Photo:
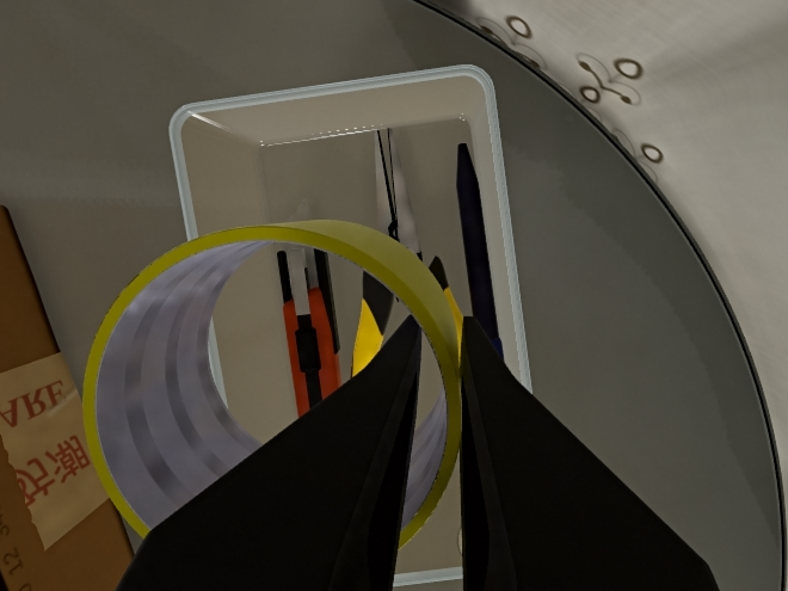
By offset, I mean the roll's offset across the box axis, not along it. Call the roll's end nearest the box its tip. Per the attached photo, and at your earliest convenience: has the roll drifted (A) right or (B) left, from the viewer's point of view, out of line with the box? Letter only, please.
B

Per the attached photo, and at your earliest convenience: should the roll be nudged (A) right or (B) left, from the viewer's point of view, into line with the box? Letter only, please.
A

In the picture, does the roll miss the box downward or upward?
It misses downward in the picture.

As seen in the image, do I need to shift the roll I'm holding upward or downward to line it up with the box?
upward
